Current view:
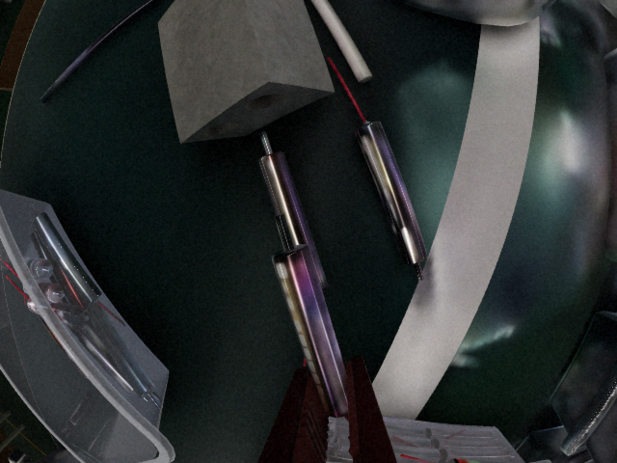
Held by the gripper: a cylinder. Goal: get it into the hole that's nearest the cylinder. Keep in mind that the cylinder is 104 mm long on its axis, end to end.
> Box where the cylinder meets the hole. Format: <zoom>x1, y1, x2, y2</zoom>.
<zoom>100, 10, 440, 350</zoom>
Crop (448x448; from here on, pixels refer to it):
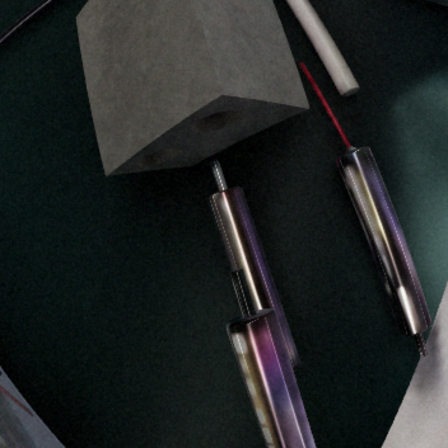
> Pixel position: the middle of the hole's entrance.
(217, 121)
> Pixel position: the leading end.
(236, 270)
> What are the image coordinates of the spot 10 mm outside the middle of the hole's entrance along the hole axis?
(229, 161)
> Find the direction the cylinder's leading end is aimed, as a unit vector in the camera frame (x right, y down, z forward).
[-0.28, -0.95, -0.10]
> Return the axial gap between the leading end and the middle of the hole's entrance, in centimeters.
3.36 cm
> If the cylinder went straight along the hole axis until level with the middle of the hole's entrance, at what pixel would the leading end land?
(194, 123)
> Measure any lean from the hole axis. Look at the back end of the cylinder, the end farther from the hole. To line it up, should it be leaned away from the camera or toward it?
Away
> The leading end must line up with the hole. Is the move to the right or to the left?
right
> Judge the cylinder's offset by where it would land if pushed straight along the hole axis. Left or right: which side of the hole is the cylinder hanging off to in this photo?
left
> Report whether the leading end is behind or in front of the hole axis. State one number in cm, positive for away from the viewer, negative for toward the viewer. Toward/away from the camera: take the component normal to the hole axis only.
-0.37
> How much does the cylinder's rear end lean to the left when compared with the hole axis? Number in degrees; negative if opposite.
0
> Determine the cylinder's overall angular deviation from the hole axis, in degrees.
4°
